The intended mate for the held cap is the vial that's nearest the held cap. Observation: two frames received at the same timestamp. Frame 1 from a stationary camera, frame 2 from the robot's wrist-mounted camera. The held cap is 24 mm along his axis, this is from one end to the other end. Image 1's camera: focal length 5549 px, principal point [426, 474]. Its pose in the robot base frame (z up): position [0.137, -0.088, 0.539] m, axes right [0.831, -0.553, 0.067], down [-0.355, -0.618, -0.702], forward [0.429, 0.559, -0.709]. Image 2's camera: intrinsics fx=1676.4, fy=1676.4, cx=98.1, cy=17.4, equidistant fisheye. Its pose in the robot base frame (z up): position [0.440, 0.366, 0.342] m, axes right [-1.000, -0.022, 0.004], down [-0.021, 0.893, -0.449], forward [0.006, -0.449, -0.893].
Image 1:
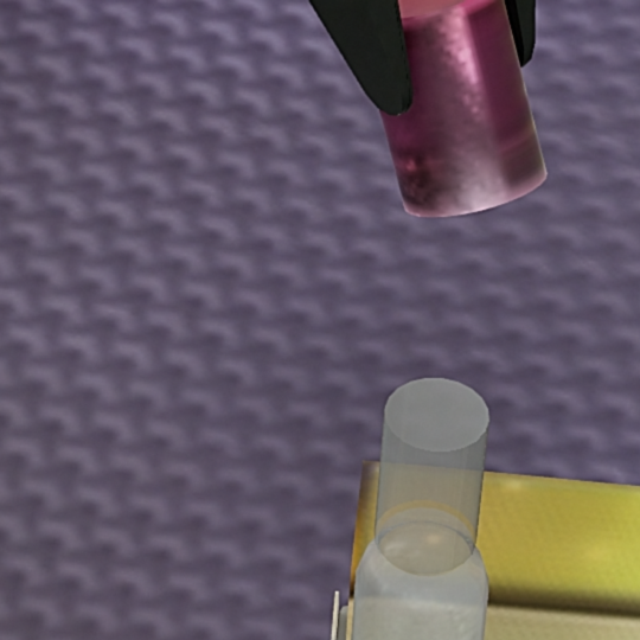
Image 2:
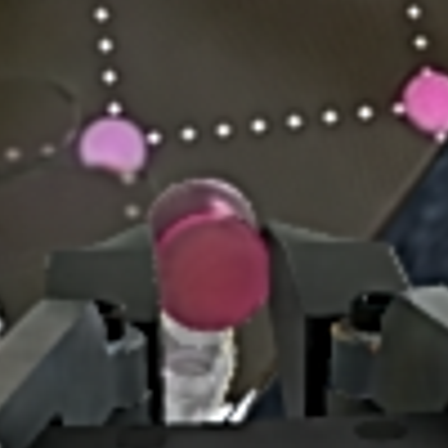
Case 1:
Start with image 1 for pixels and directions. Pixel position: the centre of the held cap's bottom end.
[475, 191]
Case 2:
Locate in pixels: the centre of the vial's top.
[436, 414]
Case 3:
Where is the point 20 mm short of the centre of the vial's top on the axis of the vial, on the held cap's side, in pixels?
[448, 292]
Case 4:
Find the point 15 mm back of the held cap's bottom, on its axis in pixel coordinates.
[444, 68]
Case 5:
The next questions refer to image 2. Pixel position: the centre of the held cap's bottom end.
[200, 235]
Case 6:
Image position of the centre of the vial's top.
[198, 311]
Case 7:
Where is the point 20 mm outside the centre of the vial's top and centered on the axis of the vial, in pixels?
[206, 274]
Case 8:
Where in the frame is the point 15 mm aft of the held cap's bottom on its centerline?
[207, 259]
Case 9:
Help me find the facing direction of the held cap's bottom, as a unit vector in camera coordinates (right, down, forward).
[0.00, -0.09, 1.00]
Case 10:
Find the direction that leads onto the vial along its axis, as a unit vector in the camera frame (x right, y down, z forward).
[0.00, 0.45, 0.89]
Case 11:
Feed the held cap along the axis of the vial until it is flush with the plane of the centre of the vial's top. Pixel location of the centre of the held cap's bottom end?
[187, 306]
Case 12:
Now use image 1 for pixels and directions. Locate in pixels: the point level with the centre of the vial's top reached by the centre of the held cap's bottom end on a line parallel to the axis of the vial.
[453, 413]
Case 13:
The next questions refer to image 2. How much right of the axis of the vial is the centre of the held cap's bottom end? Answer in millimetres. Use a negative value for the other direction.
-2
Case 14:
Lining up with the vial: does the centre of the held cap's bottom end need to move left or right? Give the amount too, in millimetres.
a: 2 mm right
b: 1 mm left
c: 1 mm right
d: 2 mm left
a
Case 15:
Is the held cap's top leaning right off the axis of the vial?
Yes
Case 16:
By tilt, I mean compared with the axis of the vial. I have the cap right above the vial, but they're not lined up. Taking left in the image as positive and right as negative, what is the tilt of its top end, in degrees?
-5.8°
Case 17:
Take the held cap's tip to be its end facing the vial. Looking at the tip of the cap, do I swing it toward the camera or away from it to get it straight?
Toward
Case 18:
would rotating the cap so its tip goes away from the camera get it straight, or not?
no
